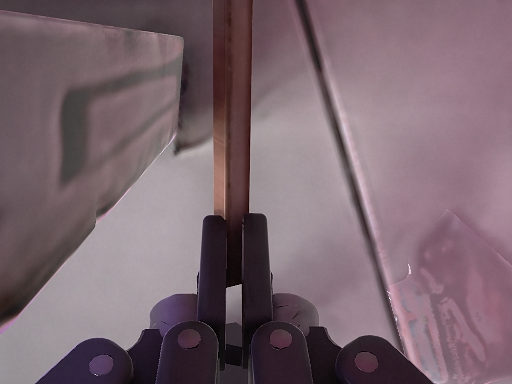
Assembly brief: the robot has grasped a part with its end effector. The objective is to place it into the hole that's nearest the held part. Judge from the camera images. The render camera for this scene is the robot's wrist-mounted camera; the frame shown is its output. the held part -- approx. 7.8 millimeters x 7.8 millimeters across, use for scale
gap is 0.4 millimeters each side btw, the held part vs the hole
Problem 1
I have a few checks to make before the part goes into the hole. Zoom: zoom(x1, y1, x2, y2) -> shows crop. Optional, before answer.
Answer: zoom(60, 124, 320, 384)
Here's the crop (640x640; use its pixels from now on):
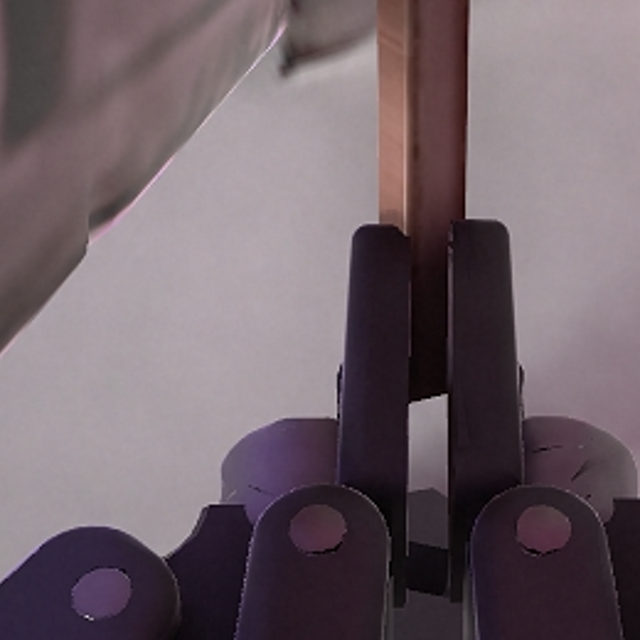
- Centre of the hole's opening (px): (421, 567)
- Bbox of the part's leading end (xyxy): [377, 363, 464, 407]
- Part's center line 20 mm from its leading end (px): (421, 232)
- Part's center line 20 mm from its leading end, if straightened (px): (455, 249)
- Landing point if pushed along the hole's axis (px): (371, 575)
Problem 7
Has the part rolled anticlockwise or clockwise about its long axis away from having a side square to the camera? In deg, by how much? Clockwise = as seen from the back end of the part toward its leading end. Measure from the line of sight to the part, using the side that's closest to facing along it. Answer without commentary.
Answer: Anticlockwise, 27°
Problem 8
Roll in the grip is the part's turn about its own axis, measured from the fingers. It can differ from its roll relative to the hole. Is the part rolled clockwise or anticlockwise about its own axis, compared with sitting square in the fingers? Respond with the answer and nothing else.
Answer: Anticlockwise
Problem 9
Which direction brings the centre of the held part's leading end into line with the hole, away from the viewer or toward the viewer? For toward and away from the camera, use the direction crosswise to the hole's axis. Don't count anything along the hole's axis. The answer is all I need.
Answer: Away
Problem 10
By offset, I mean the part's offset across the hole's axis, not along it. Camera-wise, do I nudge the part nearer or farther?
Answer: farther
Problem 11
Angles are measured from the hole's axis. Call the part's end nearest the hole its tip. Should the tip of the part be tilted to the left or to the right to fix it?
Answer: The tip should be tilted to the left.
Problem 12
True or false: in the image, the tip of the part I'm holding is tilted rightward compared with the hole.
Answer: True
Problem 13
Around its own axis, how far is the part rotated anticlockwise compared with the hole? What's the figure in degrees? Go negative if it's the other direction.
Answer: +31
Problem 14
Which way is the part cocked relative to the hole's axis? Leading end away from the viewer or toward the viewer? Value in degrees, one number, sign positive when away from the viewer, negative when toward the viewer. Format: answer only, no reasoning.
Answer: -8
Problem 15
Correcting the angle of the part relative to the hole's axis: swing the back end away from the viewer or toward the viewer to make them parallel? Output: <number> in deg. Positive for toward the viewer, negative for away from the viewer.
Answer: +8
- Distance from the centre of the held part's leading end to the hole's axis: 7.2 mm
